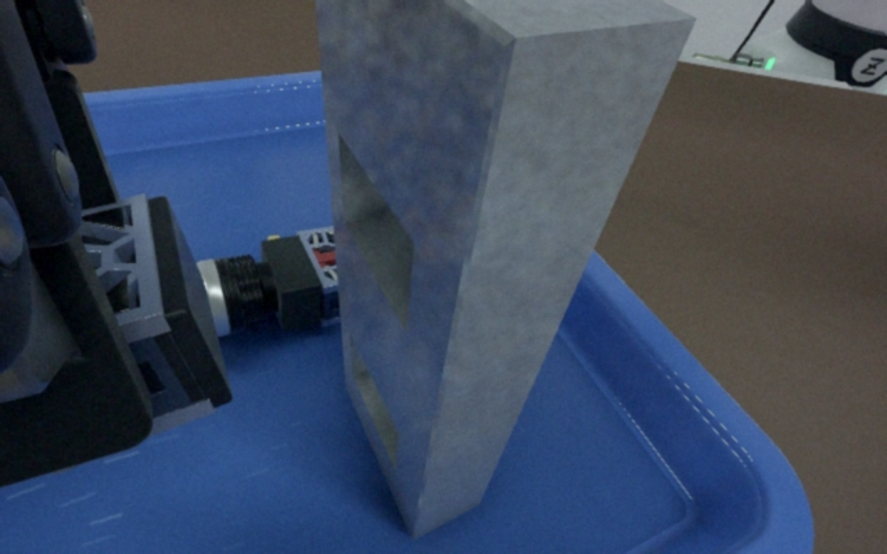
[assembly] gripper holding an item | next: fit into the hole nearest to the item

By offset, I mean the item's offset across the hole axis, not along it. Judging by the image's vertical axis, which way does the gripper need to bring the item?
Up

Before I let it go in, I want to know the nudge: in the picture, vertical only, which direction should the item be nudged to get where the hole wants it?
Up

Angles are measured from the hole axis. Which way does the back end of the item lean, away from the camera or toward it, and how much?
Away from the camera, 2.0 degrees.

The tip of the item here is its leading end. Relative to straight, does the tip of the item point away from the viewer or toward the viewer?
toward

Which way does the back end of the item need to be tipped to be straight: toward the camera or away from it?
The back end needs to be tipped toward the camera.

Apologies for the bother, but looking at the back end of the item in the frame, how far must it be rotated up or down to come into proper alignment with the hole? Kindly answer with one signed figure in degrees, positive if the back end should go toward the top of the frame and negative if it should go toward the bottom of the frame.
+2.4°
